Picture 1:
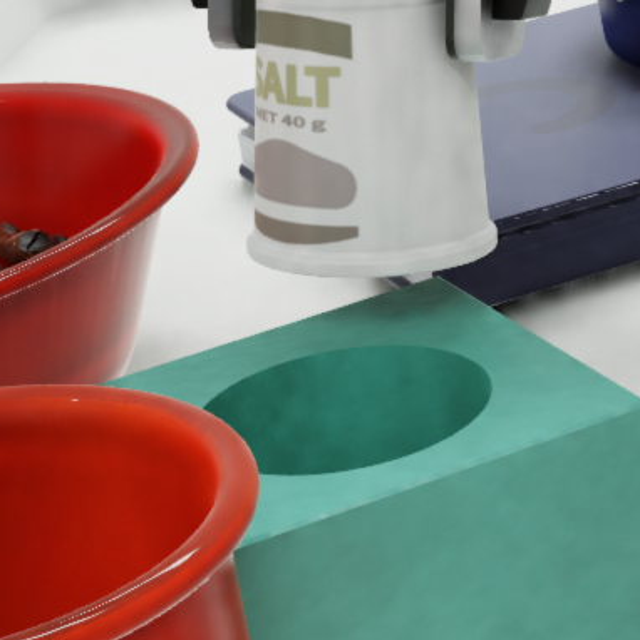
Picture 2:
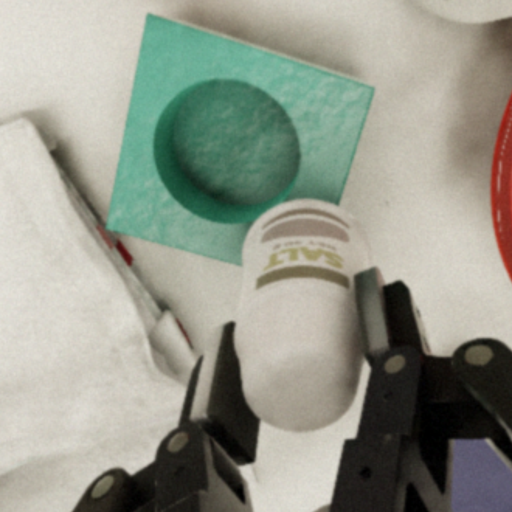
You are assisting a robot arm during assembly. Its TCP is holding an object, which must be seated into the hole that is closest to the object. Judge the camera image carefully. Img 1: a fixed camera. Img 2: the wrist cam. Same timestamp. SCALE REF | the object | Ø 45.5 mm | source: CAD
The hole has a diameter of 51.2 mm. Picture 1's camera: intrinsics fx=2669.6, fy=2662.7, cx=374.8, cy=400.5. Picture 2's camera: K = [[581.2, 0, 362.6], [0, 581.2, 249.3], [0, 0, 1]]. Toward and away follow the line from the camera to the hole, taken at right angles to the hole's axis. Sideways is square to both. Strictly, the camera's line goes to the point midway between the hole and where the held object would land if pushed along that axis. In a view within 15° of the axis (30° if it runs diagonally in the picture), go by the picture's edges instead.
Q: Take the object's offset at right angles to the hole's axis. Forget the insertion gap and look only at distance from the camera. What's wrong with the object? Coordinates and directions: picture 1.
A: Too far from the camera.
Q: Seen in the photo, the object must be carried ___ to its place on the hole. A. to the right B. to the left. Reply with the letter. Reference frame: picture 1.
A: B
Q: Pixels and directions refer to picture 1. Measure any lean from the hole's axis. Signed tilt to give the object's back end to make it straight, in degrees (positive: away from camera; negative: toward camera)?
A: -6°
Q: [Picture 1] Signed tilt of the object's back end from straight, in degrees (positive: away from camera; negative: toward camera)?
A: +6°
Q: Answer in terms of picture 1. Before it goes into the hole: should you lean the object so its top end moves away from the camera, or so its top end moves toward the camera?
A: toward
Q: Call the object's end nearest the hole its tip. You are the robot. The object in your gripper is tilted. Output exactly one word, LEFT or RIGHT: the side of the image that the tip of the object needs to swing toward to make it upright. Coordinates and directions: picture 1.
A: RIGHT
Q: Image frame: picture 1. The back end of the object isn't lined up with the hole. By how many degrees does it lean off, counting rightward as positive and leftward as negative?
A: +7°
